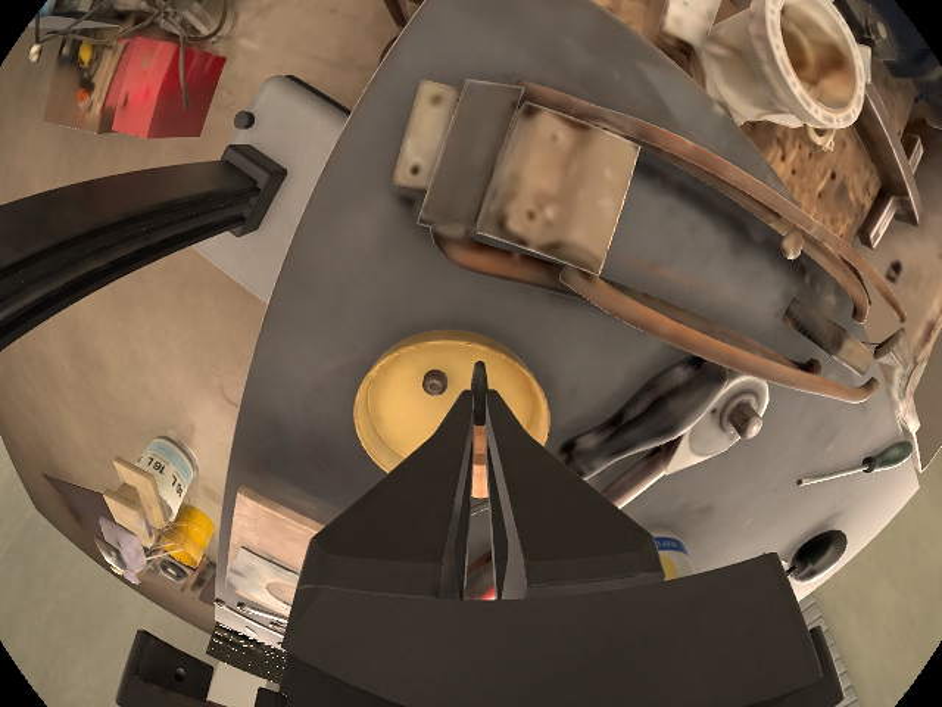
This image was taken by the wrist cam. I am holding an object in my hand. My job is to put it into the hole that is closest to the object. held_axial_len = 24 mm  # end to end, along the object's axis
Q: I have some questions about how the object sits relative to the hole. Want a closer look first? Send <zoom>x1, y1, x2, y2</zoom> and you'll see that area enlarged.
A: <zoom>370, 340, 570, 540</zoom>
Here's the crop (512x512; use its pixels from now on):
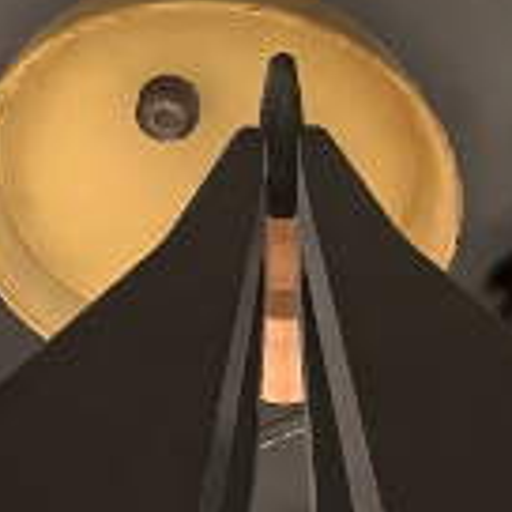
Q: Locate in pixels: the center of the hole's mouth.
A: [284, 266]
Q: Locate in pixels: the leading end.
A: [281, 207]
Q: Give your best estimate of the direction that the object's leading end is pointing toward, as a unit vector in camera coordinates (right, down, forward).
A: [0.02, 0.80, 0.60]
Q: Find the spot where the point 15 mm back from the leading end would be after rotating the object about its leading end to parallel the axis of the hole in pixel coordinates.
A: [280, 127]
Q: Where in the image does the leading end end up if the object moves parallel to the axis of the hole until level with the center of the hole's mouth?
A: [282, 289]
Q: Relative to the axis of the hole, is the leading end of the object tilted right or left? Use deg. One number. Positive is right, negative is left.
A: 0
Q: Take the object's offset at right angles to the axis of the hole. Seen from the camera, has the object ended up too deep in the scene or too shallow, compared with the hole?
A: Too shallow
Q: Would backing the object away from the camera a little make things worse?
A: No
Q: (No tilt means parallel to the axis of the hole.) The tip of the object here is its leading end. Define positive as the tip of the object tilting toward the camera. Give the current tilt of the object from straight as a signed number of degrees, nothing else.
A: 5
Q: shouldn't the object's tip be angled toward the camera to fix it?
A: no
